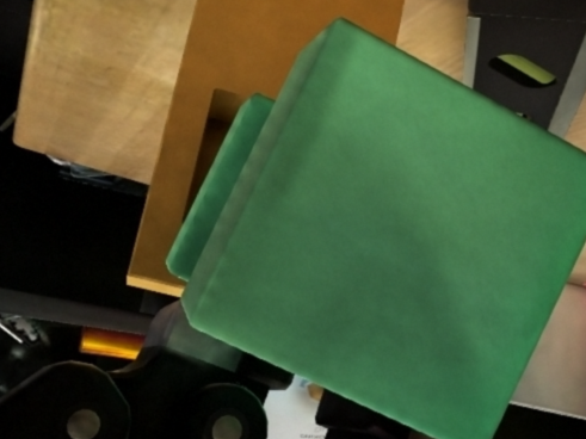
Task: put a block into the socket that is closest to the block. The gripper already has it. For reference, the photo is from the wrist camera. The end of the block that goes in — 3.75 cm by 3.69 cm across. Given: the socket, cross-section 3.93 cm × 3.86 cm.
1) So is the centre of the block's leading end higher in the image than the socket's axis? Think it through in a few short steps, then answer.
Leading end at (282, 222), socket at (268, 173)
Gap along the axis ≈ 40.5 mm
Pushed straight in, it lands at (250, 244)
Its miss has a component of 72.1 px toward the bottom of the picture
Scale that way ≈ 3.68 px/mm
Offset = 72.1 / 3.68 = 19.6 mm
=> no
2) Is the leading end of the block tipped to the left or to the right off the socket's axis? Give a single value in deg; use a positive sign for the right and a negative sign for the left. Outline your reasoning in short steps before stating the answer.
Leading end at (282, 222)
50 mm back along its center line: (352, 234)
If it were straight, that would be at (356, 171)
The difference has a component of 3.2 px to the left
At about 6.72 px/mm, that's 3.2 / 6.72 = 0.5 mm
Its back end leans asin(0.5 / 50) = 1° that way, so its leading end points to the right
=> 1
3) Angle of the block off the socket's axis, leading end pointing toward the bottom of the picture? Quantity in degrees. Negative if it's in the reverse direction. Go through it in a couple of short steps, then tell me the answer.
Leading end at (282, 222)
50 mm back along its center line: (352, 234)
If it were straight, that would be at (356, 171)
The difference has a component of 61.5 px toward the bottom of the picture
At about 6.88 px/mm, that's 61.5 / 6.88 = 8.9 mm
Its back end leans asin(8.9 / 50) = 10° that way, so its leading end points toward the top of the picture
=> -10
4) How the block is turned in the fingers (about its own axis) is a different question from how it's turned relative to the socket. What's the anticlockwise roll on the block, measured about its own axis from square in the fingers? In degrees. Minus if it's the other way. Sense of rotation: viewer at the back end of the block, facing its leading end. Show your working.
Across its leading end, its midline runs from (244, 301) to (320, 144)
Square in the fingers, that would run from (246, 301) to (318, 143)
So it's rolled about 2° clockwise
=> -2
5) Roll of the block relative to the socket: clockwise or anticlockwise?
clockwise
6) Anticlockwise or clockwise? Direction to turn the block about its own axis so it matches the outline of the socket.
anticlockwise
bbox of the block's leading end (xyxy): [163, 103, 395, 337]
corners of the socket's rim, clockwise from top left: (214, 87), (351, 125), (322, 259), (181, 223)
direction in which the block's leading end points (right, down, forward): [-0.15, -0.06, 0.99]
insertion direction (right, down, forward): [-0.16, 0.12, 0.98]
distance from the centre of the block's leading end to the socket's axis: 20.2 mm
